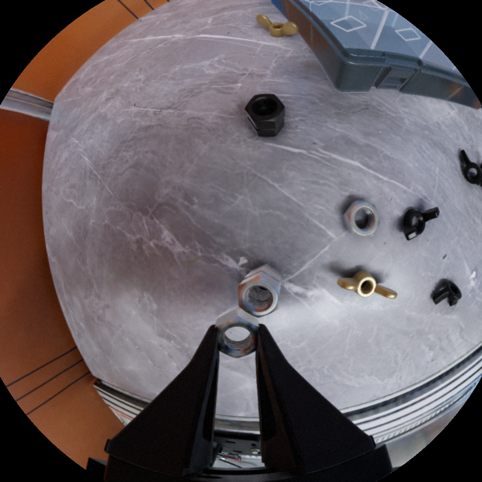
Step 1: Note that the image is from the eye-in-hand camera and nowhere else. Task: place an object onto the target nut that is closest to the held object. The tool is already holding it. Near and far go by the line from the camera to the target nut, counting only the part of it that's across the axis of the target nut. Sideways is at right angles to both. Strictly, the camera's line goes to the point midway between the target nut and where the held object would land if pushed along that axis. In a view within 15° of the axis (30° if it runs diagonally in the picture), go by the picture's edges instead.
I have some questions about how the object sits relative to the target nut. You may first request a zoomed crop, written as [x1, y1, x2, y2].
[190, 240, 330, 380]
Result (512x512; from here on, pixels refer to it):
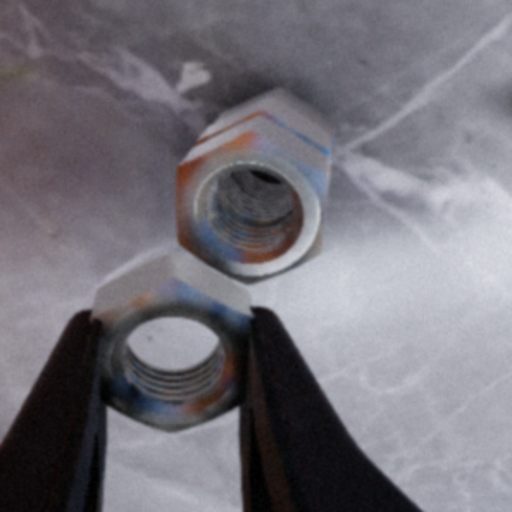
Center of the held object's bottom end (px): (172, 326)
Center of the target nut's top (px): (247, 215)
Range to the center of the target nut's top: 11.0 cm
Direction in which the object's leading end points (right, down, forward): [-0.03, -0.02, 1.00]
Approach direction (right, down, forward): [0.24, -0.10, 0.97]
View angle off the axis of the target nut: 24°
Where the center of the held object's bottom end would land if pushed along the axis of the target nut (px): (185, 299)
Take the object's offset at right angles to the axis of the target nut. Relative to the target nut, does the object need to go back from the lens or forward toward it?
Forward toward the lens, 18.8 mm.
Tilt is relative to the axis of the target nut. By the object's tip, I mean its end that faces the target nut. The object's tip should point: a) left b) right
b
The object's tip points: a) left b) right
a
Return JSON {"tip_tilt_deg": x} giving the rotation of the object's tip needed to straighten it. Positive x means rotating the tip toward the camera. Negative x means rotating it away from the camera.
{"tip_tilt_deg": 10}
